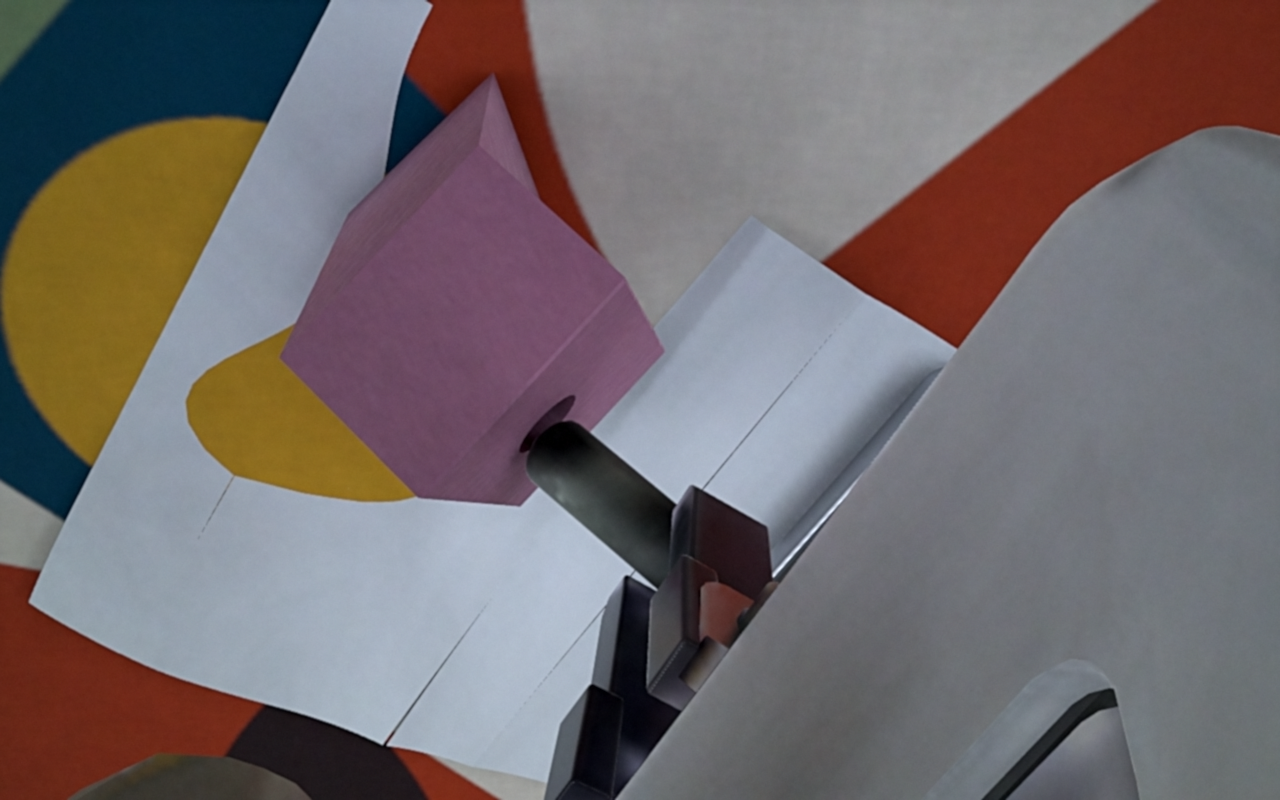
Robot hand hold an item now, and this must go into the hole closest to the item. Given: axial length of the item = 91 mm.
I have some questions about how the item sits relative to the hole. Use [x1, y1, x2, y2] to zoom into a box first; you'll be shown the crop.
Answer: [490, 350, 740, 600]
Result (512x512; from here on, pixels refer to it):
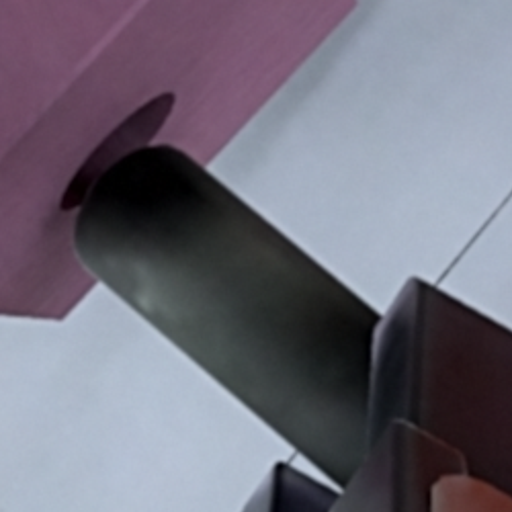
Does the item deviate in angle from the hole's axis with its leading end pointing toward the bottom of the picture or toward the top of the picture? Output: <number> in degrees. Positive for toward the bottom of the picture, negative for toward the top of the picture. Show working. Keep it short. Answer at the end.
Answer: Leading end at (101, 181)
30 mm back along its center line: (325, 370)
If it were straight, that would be at (315, 387)
The difference has a component of 19.0 px toward the top of the picture
At about 10.24 px/mm, that's 19.0 / 10.24 = 1.9 mm
Its rear end leans asin(1.9 / 30) = 4° that way, so its leading end points toward the bottom of the picture
Answer: +4
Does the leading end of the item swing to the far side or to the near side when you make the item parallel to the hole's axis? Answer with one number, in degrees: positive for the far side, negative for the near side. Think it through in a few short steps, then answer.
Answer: If it were straight, the item would be seen about 77° from end-on
It's seen about 72° from end-on
Its rear end leans 77 - 72 = 5° to the near side, so its leading end points to the far side
Answer: -5
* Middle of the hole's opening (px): (118, 151)
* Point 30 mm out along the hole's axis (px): (331, 356)
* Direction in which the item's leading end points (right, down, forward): [-0.75, -0.60, 0.27]
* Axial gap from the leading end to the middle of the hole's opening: 1.0 mm
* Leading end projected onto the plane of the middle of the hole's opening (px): (94, 175)
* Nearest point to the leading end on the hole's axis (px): (125, 158)
